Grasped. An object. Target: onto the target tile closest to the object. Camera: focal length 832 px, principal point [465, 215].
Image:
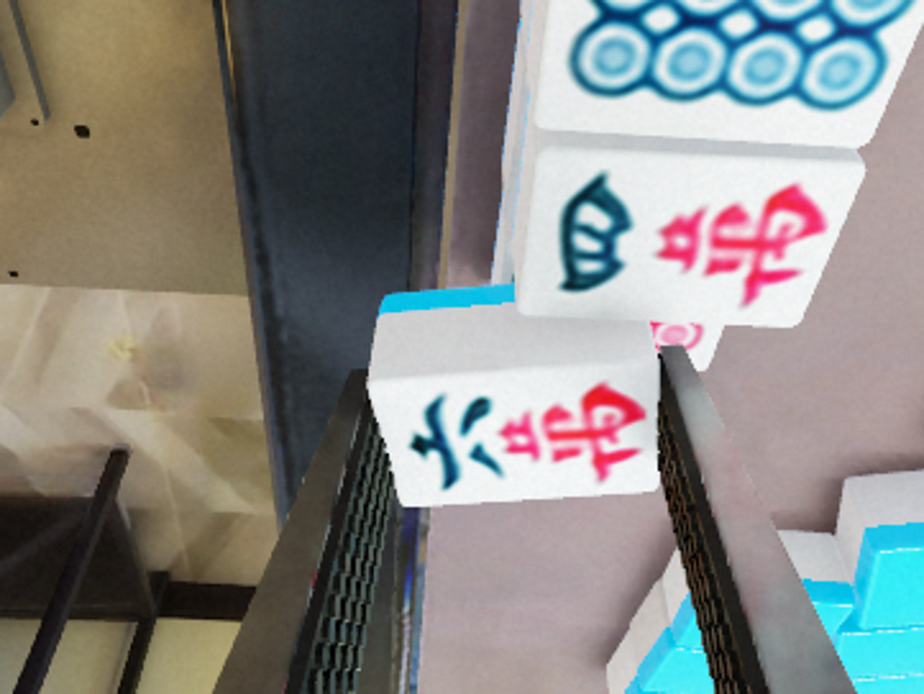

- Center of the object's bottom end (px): [515, 345]
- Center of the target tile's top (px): [613, 312]
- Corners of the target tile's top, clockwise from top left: [505, 240], [754, 256], [708, 374], [488, 361]
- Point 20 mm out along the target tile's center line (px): [626, 383]
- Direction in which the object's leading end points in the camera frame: [0.02, -0.57, 0.82]
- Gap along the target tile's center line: 10.3 mm
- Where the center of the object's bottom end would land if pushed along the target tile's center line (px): [514, 310]
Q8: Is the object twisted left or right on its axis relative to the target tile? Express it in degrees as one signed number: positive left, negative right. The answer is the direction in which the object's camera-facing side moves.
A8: 12.0
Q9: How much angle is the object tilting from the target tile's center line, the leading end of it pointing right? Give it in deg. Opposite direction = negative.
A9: 0.2
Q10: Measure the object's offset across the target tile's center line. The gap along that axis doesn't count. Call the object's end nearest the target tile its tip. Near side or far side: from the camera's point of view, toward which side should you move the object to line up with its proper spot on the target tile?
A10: Far side
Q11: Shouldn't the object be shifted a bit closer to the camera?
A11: No
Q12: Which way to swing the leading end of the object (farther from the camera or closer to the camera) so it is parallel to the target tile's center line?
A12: Closer
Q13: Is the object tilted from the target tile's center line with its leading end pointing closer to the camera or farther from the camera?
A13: Farther
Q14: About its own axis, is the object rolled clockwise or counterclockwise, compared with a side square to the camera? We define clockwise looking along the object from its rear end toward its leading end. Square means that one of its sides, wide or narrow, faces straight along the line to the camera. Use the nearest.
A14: Counterclockwise
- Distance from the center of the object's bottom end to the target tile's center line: 21.9 mm
